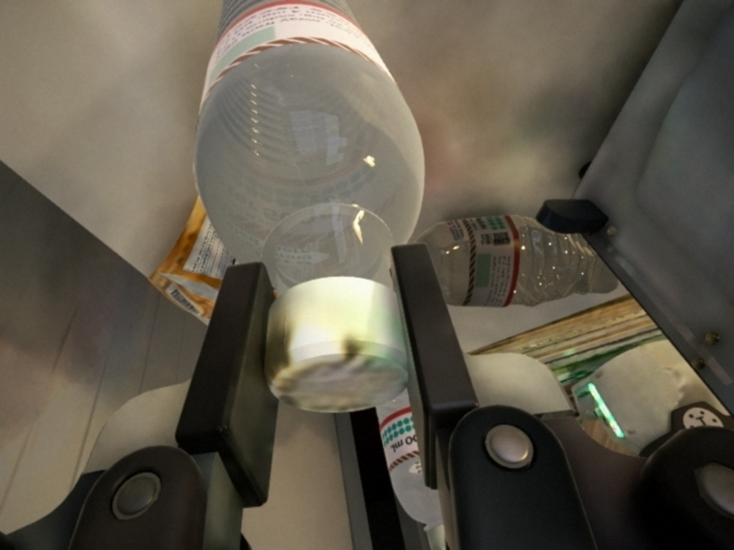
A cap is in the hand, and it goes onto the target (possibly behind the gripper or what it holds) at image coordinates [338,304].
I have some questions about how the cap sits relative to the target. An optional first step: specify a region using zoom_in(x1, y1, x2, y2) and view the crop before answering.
zoom_in(270, 200, 490, 420)
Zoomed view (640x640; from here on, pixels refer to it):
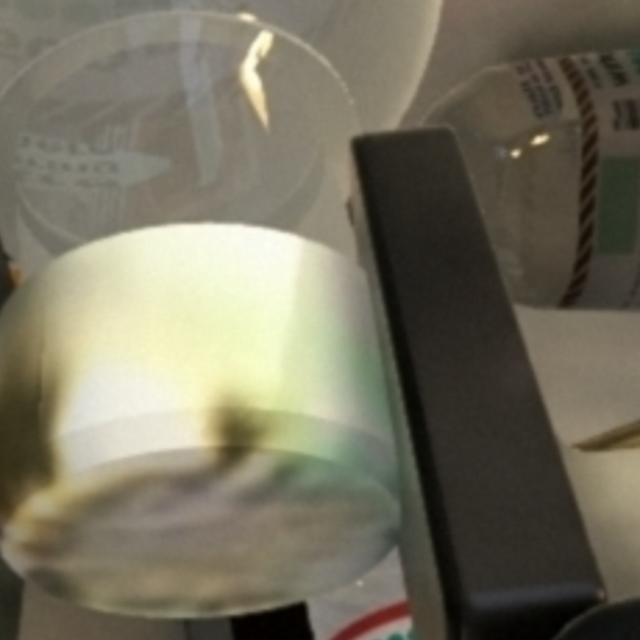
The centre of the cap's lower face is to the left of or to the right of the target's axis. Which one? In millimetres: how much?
0.5 mm left
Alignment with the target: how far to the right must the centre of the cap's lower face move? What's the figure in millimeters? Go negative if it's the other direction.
0.5
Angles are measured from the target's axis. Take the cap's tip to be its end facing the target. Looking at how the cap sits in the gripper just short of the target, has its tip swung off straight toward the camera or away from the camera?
Its tip has swung 4° toward the camera.
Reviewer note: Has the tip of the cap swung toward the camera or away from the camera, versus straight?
The tip has swung 4° toward the camera.
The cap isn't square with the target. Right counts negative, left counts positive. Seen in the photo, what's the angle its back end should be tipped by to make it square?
-7°
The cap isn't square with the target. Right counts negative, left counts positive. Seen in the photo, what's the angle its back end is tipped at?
7°
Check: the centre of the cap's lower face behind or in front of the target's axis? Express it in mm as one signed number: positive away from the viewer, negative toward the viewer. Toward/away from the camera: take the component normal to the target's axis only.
0.1
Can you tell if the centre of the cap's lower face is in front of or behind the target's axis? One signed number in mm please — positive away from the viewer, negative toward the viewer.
0.1
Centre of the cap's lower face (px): (197, 348)
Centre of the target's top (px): (197, 304)
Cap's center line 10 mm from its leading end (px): (202, 482)
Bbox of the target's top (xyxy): [21, 180, 364, 406]
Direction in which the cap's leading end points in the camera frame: [-0.08, -0.77, 0.63]
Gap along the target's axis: 3.8 mm
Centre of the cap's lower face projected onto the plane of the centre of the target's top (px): (189, 306)
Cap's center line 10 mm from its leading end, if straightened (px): (219, 473)
